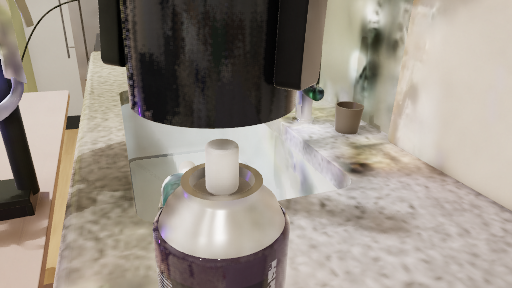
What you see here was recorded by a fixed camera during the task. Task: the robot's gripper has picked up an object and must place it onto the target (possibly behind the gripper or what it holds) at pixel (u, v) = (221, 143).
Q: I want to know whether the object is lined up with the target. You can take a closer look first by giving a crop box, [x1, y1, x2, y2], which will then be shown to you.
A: [90, 0, 350, 260]
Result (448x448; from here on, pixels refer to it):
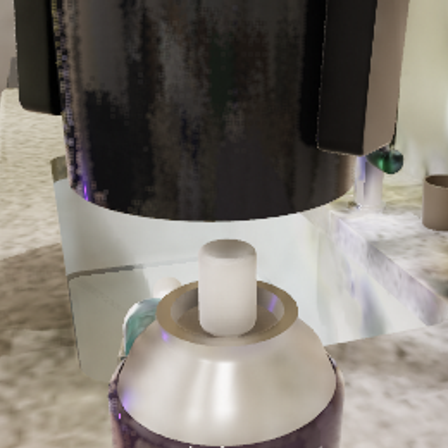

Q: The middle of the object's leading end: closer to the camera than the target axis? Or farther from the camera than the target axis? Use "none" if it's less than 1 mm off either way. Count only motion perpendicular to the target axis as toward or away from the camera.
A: Closer

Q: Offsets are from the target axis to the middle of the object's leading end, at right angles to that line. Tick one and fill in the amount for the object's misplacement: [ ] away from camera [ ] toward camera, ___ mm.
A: Toward camera, 4 mm

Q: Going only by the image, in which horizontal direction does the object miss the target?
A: Leftward

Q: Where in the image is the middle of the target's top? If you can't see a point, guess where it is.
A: (227, 247)

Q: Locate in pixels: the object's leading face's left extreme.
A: (71, 172)

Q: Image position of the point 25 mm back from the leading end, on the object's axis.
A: (212, 30)

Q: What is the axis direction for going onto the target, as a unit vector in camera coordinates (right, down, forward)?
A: [-0.03, 0.92, 0.40]

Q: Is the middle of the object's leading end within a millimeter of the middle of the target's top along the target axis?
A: No

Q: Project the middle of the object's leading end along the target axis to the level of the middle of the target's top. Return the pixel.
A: (216, 255)

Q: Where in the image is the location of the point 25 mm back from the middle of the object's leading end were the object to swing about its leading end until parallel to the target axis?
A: (212, 30)
